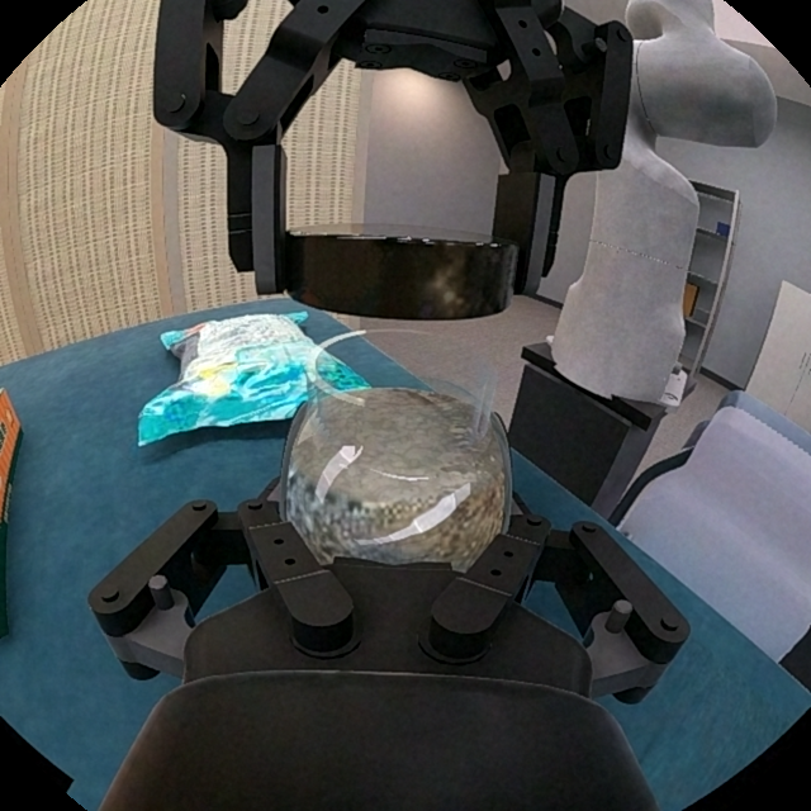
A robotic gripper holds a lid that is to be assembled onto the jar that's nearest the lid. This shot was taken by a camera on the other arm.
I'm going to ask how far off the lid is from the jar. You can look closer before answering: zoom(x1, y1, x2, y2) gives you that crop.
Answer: zoom(130, 110, 510, 490)
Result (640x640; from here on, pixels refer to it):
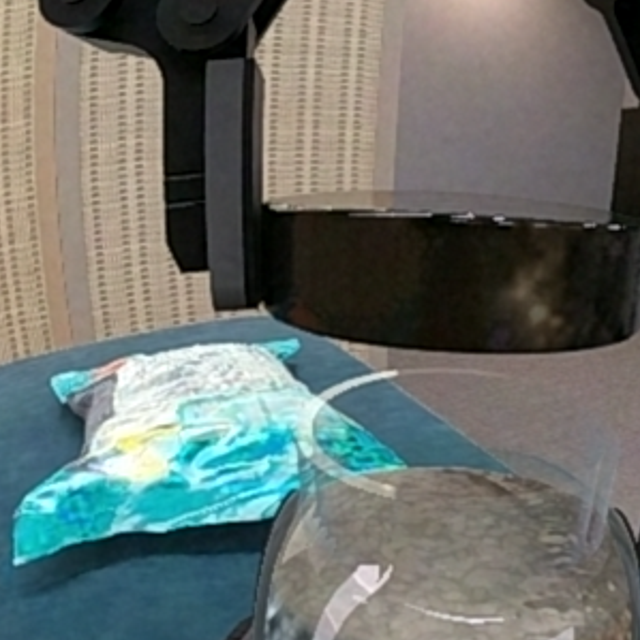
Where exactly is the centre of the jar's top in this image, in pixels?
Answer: x=459, y=421
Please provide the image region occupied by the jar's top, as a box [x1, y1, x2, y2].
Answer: [295, 367, 618, 508]
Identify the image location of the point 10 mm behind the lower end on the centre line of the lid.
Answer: x=457, y=242
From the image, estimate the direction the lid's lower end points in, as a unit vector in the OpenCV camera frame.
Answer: [-0.06, 0.85, 0.52]
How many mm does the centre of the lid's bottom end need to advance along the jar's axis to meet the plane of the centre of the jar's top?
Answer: 22.8 mm
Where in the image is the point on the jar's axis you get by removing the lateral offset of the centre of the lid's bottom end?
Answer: x=467, y=301
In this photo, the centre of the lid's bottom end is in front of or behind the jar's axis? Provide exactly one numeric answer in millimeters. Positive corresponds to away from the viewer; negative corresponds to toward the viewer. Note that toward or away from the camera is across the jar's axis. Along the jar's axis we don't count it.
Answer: 1.5
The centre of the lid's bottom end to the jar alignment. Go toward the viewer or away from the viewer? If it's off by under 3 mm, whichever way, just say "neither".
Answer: neither
